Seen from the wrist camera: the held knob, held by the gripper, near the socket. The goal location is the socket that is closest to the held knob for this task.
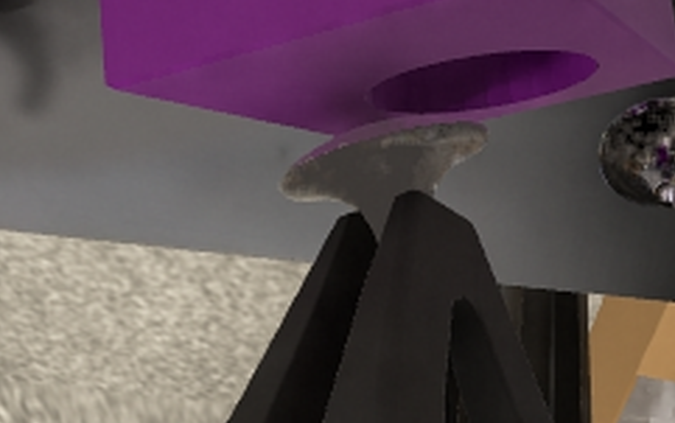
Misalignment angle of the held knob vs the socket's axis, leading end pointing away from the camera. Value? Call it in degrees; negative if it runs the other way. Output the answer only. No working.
+1
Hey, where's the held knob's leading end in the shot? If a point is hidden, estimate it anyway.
(377, 127)
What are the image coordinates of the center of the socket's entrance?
(482, 84)
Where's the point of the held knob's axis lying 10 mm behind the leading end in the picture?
(395, 194)
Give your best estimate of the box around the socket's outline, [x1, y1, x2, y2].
[365, 50, 597, 113]
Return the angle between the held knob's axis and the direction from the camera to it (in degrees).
77 degrees
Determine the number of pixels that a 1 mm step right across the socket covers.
6.9
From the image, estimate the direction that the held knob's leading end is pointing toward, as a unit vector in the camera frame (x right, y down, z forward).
[-0.27, -0.94, 0.22]
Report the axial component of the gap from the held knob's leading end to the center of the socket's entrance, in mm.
4.4 mm
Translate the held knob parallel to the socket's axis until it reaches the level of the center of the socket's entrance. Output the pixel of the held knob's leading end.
(374, 97)
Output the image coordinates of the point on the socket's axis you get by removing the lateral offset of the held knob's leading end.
(486, 114)
